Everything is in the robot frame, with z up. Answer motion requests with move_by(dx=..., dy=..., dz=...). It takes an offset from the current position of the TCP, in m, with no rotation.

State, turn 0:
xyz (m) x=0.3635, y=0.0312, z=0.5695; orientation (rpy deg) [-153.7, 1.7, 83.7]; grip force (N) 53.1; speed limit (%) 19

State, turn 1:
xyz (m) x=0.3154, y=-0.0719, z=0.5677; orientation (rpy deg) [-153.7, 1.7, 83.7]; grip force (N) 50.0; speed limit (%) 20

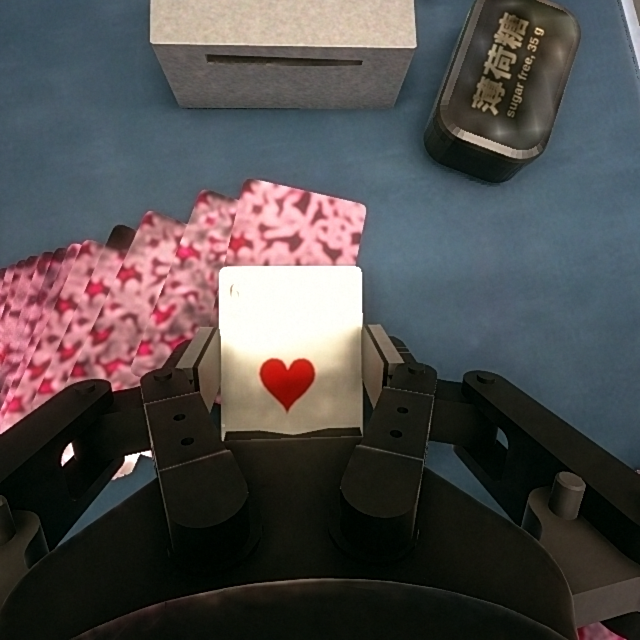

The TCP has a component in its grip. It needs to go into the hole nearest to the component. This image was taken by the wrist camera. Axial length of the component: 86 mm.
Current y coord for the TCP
-0.0719 m
